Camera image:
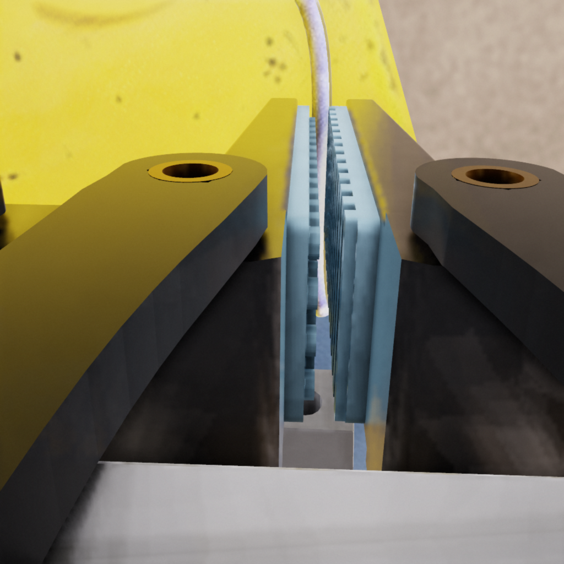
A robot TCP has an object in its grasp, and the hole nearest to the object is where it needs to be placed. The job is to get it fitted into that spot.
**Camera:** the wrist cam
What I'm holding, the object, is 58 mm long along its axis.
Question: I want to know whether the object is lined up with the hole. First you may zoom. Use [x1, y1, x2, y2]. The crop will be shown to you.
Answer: [130, 170, 460, 500]
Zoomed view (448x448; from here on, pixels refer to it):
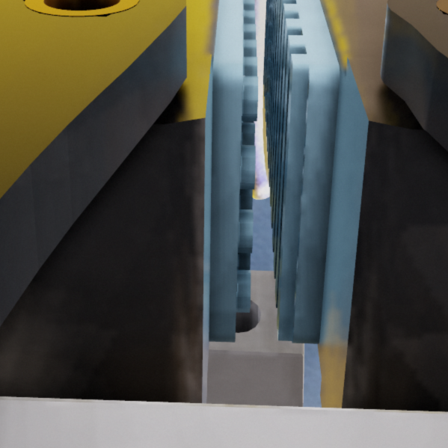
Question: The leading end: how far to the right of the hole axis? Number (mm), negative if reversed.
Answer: 4.5
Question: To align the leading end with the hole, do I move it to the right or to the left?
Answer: Left
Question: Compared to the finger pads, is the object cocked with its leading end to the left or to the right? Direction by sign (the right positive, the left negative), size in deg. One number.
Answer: 3
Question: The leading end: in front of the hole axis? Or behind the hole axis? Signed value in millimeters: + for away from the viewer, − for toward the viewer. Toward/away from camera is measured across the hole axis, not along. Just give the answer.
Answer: 3.8
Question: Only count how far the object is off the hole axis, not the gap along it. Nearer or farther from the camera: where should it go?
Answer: nearer
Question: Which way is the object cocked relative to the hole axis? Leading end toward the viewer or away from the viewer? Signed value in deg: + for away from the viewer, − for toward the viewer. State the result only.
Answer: -12
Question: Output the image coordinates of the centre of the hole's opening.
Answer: (234, 314)
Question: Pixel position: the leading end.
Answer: (260, 196)
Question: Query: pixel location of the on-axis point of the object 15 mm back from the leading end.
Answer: (259, 99)
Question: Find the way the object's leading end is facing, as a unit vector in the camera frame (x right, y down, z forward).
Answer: [0.04, 0.90, 0.42]
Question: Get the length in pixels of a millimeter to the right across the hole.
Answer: 6.5
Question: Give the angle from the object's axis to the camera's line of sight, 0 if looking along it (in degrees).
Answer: 62°
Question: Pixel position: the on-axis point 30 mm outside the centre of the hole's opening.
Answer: (226, 160)
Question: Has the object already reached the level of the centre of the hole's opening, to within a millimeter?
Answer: No
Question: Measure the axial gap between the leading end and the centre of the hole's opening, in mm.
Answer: 20.3 mm
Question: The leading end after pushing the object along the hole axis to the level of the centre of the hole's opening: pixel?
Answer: (263, 295)
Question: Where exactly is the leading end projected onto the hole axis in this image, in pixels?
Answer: (229, 215)
